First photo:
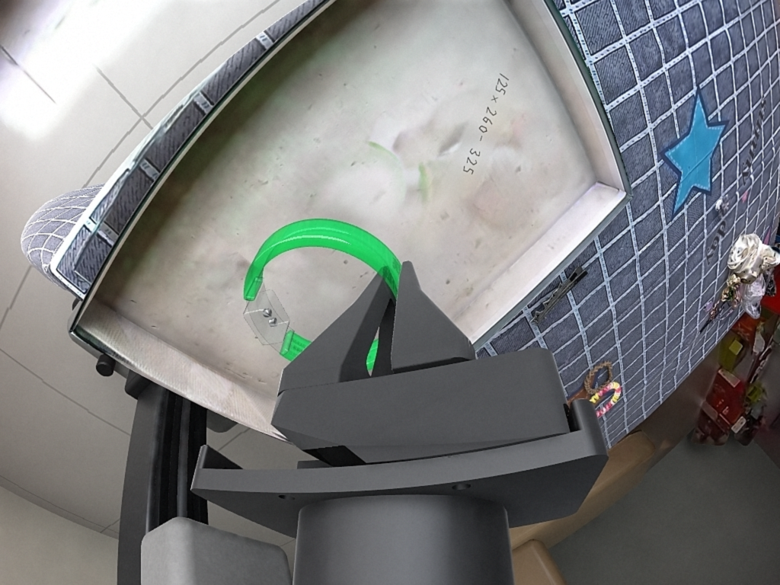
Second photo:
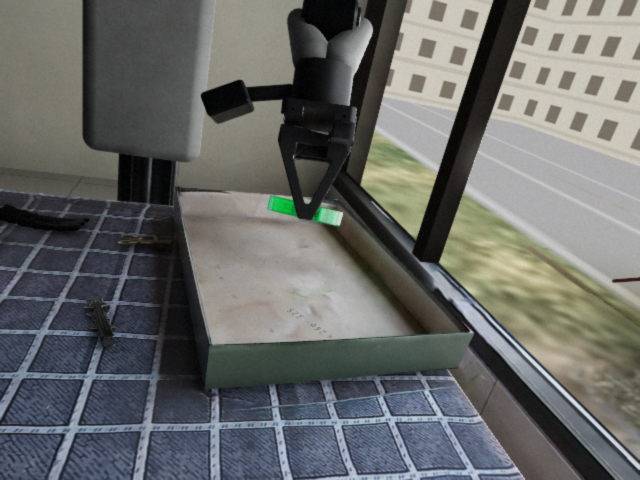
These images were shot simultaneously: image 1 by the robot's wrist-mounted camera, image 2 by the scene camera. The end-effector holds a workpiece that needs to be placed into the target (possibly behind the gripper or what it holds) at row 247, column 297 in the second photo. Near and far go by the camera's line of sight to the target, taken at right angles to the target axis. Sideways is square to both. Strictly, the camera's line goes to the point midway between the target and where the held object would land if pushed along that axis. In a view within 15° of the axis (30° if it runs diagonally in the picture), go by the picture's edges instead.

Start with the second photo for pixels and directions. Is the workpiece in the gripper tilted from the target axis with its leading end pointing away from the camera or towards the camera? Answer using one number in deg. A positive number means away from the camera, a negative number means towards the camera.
-20.0

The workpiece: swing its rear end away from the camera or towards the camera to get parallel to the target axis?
Towards
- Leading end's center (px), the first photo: (330, 294)
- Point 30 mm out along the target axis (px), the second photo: (303, 219)
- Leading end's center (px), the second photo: (303, 218)
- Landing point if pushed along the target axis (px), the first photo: (324, 275)
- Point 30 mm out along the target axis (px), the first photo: (414, 273)
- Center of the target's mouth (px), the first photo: (392, 244)
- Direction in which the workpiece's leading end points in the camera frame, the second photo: [-0.23, 0.97, 0.05]
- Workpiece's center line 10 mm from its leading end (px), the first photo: (327, 308)

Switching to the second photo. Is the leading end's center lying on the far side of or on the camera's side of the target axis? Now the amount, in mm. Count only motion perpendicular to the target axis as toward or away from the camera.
37.1 mm to the far side
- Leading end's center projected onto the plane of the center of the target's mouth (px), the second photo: (300, 233)
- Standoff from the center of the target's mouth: 17.5 mm
